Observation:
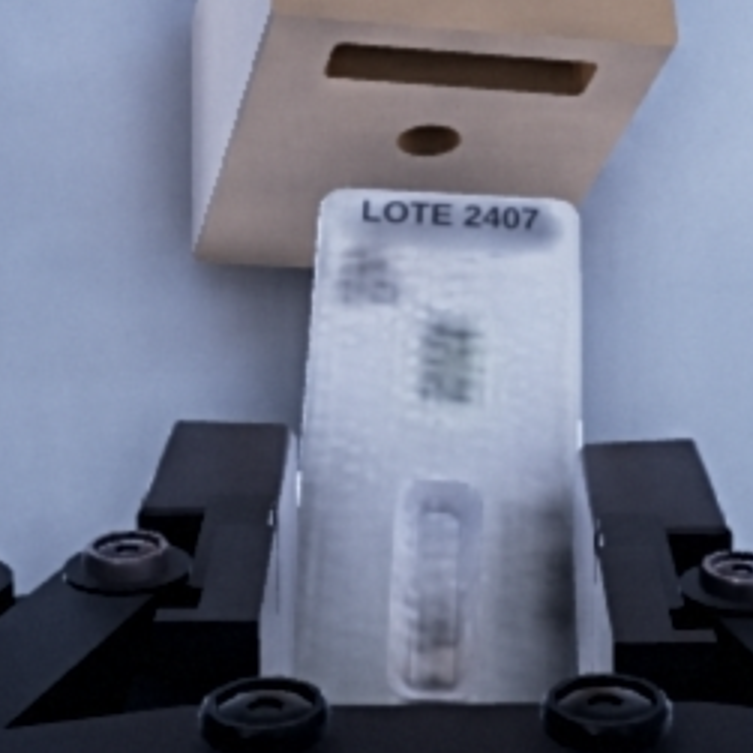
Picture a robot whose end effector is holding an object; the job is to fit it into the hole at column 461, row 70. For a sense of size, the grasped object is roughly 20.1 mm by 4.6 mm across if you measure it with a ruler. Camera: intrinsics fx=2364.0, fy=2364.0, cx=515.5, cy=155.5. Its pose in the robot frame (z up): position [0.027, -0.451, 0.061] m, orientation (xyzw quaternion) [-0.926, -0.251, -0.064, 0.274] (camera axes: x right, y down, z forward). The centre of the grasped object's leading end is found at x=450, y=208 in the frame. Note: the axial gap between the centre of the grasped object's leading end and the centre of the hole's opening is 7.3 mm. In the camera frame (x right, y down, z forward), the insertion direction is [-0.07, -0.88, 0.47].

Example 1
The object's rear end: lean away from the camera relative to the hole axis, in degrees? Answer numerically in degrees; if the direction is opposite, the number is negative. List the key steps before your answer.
If it were straight, the object would be seen about 63° from end-on
It's seen about 53° from end-on
Its rear end leans 63 - 53 = 10° closer to the camera, so its leading end points farther from the camera
Answer: -10
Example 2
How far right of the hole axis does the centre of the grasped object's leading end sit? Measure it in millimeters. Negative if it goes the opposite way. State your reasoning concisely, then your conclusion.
Leading end at x=450, y=208, hole at x=461, y=70
Gap along the axis ≈ 7.3 mm
Pushed straight in, it lands at x=445, y=126
Its miss has a component of 19.5 px left
Scale that way ≈ 12.81 px/mm
Offset = 19.5 / 12.81 = 1.5 mm
Answer: -1.5
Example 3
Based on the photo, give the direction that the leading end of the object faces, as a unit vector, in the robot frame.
[-0.39, 0.91, -0.14]
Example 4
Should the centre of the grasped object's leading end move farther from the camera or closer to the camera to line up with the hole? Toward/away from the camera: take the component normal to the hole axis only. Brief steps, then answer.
Leading end at x=450, y=208, hole at x=461, y=70
Gap along the axis ≈ 7.3 mm
Pushed straight in, it lands at x=445, y=126
Its miss has a component of 55.7 px farther from the camera
Scale that way ≈ 6.37 px/mm
Offset = 55.7 / 6.37 = 8.7 mm
Answer: Closer
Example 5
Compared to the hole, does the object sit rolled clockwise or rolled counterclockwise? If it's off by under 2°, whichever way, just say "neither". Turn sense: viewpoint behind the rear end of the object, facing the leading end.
Counterclockwise
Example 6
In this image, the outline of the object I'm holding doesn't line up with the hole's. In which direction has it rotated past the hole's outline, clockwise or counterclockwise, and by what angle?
Counterclockwise, 10°.
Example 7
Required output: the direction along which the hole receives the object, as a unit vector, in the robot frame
[-0.51, 0.86, 0.00]
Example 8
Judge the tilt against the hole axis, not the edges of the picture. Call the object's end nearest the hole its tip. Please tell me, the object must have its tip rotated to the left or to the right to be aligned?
To the left.
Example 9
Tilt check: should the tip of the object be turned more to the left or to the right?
left
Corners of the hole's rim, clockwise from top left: x=334, y=41, x=600, y=62, x=581, y=96, x=321, y=77
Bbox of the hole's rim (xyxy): [321, 41, 600, 96]
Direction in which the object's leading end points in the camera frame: [0.01, -0.79, 0.62]
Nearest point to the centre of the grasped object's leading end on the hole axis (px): x=466, y=154
